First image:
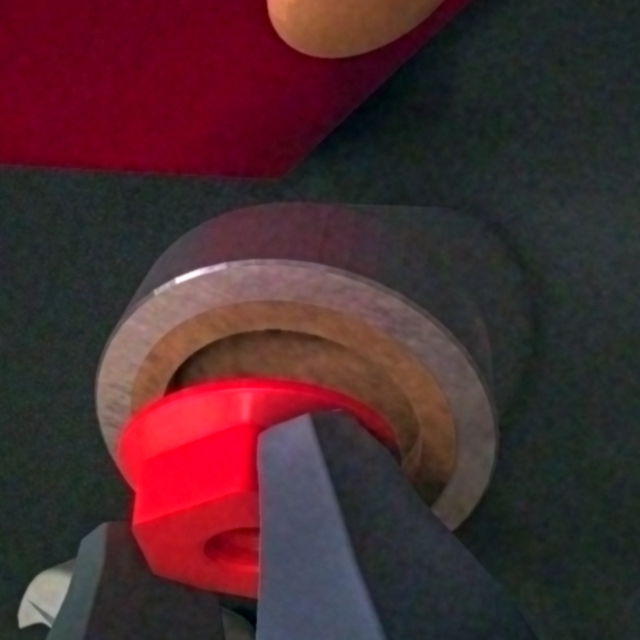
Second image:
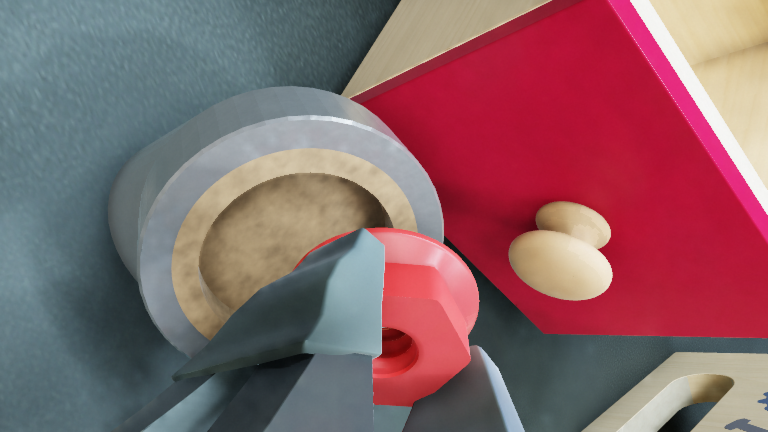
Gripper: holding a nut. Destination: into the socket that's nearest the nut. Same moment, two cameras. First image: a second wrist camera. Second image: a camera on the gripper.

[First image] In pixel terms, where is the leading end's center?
[259, 456]
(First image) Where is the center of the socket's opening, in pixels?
[287, 438]
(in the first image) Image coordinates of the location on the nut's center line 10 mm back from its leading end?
[258, 531]
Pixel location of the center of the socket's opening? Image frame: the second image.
[301, 263]
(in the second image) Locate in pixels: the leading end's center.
[381, 302]
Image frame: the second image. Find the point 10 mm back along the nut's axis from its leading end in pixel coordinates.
[381, 342]
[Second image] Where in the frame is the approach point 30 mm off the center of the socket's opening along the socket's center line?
[337, 360]
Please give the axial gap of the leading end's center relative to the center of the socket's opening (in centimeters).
1.67 cm
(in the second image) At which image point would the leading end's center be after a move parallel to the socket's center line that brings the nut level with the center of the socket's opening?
[357, 256]
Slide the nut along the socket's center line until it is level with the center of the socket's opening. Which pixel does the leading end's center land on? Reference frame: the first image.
[280, 377]
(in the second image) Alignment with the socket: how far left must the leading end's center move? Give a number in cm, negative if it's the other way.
1.11
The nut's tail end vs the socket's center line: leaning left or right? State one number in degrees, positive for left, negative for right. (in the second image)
19
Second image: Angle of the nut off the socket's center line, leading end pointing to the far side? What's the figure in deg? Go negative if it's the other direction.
-1
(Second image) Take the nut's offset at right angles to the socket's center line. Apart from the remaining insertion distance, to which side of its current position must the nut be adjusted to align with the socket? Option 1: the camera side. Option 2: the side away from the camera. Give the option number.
1
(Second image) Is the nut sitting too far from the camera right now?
Yes
